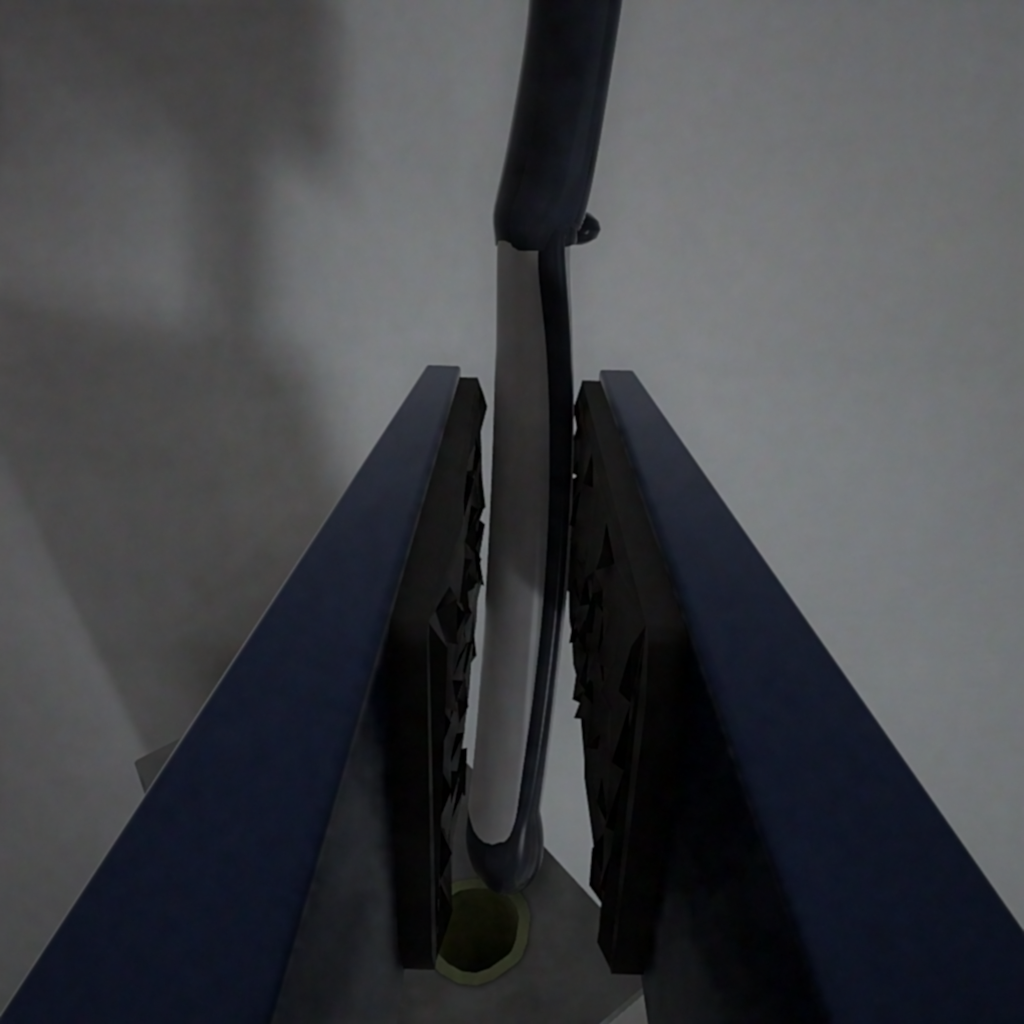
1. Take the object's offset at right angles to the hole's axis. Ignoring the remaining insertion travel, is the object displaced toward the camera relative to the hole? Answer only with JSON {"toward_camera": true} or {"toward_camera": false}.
{"toward_camera": false}

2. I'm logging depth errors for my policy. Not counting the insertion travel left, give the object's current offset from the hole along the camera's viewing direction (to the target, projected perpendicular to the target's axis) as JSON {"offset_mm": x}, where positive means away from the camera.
{"offset_mm": 1.2}

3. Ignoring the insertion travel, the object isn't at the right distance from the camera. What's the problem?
It's too far from the camera.

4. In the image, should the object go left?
Yes

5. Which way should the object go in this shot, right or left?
It should go left.

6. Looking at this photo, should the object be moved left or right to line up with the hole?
It should be moved left.

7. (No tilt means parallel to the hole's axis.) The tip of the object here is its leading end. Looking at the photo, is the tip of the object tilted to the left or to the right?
To the left.

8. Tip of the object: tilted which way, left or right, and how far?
13° to the left

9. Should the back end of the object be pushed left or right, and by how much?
Left, 13°
